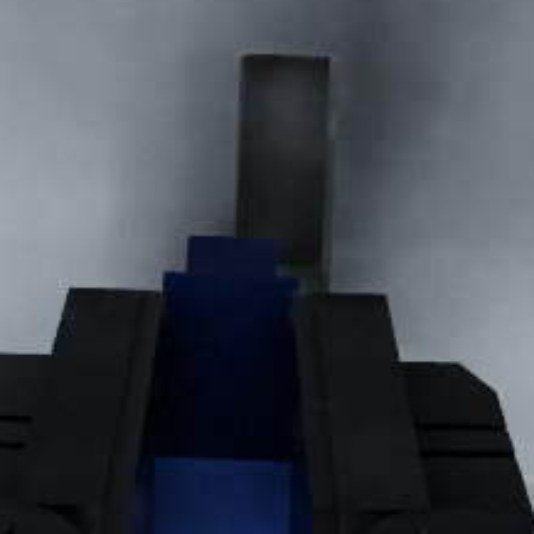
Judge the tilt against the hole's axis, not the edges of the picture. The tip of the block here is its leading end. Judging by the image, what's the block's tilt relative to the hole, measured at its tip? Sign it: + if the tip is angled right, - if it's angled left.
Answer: 2°
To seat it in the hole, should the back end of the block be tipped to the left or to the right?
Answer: right
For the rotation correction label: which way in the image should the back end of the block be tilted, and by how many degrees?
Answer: Right, 2°
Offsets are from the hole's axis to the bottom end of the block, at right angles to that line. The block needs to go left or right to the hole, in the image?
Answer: Right
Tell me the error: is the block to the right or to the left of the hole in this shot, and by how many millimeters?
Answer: To the left, 5.5 millimeters
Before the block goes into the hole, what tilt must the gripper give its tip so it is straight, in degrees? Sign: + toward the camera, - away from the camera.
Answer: -10°
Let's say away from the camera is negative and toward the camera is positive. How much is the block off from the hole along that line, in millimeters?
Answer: -12.2 mm
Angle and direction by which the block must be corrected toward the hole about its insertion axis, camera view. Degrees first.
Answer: 2° counterclockwise
